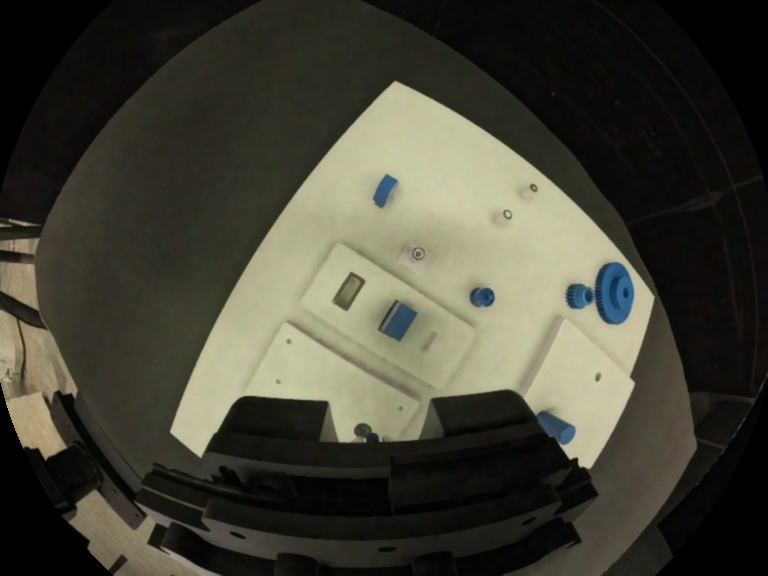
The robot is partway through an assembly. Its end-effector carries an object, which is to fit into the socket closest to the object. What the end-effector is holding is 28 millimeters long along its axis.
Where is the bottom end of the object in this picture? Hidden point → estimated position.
(372, 437)

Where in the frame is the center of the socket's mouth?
(362, 431)

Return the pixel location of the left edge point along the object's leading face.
(366, 438)

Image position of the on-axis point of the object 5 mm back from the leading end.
(372, 441)

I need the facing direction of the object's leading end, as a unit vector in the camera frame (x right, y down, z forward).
[-0.07, 0.08, 0.99]

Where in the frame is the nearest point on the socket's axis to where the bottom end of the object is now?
(363, 442)

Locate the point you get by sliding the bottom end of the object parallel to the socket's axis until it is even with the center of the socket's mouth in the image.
(371, 426)

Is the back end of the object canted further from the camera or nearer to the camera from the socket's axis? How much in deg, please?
Unclear from this view: probably between 9° nearer and 25° further. I'd look again from closer, or from another side.

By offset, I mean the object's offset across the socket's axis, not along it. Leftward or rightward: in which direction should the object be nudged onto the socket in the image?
Leftward

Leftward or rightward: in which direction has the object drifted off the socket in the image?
Rightward

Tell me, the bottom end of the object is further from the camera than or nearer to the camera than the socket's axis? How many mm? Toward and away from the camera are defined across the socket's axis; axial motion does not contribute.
Nearer, 3.5 mm

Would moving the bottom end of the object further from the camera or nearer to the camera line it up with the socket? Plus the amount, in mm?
Further, 3.5 mm
